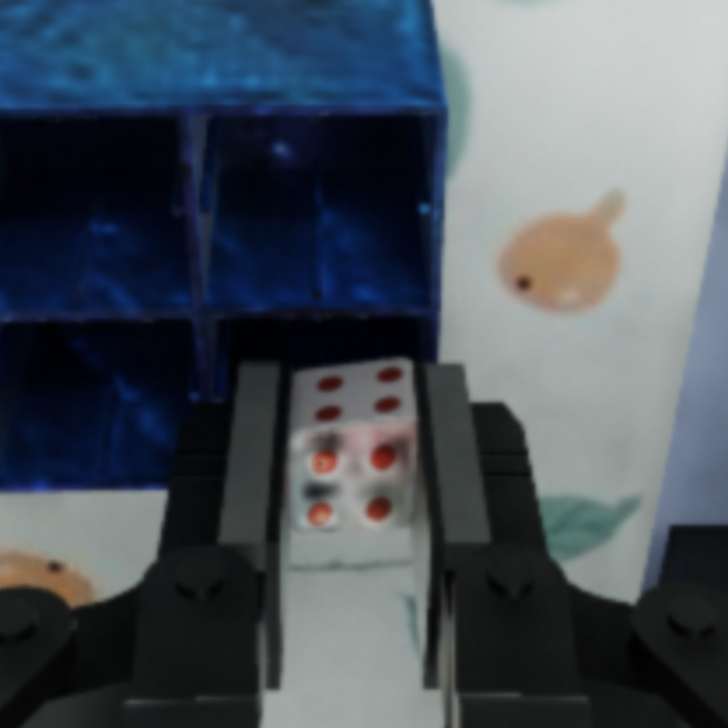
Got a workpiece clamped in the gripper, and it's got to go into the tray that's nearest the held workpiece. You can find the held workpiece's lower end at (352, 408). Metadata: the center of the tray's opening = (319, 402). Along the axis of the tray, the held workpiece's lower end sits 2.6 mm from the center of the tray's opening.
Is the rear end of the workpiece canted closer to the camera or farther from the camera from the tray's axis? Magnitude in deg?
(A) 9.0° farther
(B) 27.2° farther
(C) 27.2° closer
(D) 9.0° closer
D
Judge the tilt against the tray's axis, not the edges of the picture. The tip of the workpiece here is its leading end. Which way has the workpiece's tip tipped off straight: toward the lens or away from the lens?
Away from the lens, by 9.0°.
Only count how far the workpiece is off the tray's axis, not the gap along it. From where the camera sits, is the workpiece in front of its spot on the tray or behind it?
in front
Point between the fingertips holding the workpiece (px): (351, 452)
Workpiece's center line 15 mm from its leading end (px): (353, 474)
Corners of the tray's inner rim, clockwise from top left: (204, 319), (430, 315), (423, 479), (215, 483)
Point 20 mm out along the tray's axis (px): (319, 510)
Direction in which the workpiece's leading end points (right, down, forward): [-0.06, -0.42, 0.91]
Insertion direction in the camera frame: [-0.06, -0.55, 0.83]
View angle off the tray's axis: 41.0°
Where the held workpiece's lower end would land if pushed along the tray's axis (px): (351, 396)
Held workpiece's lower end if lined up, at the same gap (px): (319, 415)
